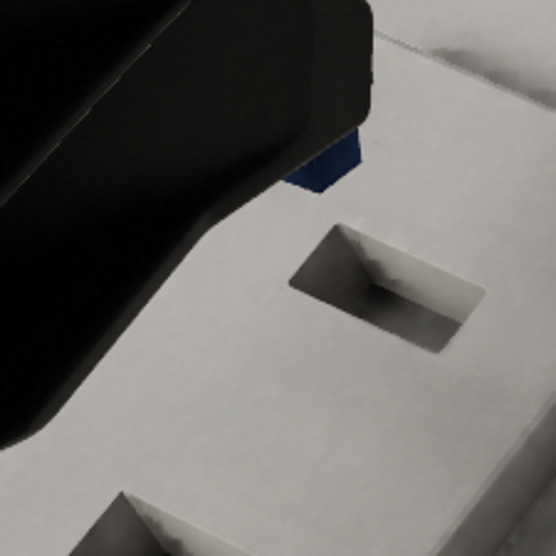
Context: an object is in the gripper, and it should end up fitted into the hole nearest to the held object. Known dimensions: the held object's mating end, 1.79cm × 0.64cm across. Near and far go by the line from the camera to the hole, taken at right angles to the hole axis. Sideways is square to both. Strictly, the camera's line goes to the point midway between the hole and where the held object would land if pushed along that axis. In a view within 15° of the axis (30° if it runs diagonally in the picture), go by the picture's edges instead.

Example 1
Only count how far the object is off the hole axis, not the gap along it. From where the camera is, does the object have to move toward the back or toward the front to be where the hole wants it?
back

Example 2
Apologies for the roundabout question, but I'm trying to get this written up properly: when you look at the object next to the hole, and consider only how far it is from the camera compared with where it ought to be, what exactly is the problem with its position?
It's too close to the camera

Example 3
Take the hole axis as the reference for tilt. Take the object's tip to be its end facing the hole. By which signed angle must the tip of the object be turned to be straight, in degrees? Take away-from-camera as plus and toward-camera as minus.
+11°

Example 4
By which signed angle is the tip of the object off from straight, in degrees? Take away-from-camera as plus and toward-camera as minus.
-11°

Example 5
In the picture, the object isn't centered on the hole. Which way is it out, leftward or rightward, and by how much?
Leftward, 3 mm

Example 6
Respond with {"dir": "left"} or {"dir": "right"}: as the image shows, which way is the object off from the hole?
{"dir": "left"}

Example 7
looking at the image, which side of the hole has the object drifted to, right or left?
left

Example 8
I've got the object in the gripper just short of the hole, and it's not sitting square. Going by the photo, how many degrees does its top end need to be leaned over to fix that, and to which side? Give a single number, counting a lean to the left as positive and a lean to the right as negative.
18°

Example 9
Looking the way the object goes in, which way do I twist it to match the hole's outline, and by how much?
Clockwise, 4°

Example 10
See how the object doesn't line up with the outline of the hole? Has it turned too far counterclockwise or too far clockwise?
counterclockwise

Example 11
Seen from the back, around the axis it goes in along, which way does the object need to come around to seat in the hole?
Clockwise
